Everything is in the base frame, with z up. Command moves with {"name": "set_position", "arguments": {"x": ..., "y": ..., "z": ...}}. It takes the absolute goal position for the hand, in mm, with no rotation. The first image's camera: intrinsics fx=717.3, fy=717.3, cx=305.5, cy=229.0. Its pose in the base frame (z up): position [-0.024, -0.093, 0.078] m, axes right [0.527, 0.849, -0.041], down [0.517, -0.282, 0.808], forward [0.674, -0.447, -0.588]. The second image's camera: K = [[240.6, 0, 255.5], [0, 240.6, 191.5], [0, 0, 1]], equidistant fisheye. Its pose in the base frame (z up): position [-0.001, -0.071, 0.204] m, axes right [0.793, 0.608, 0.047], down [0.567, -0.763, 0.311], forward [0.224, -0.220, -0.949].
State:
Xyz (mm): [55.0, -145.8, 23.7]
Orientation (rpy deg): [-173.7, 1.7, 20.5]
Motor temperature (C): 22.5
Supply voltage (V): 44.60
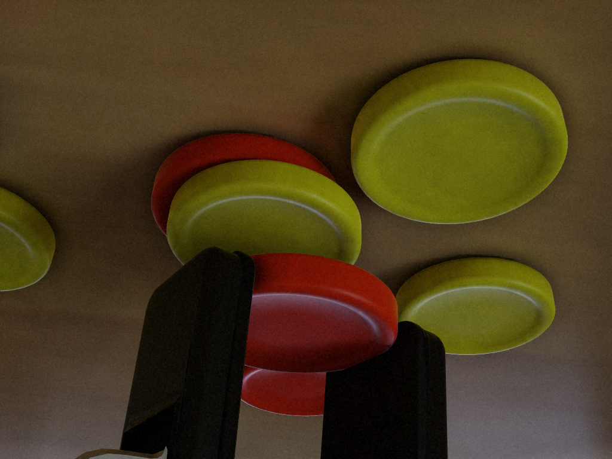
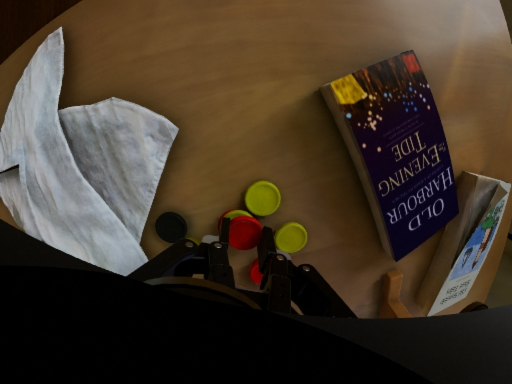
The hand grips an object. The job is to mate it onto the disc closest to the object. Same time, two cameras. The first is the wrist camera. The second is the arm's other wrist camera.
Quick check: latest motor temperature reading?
22.5 C
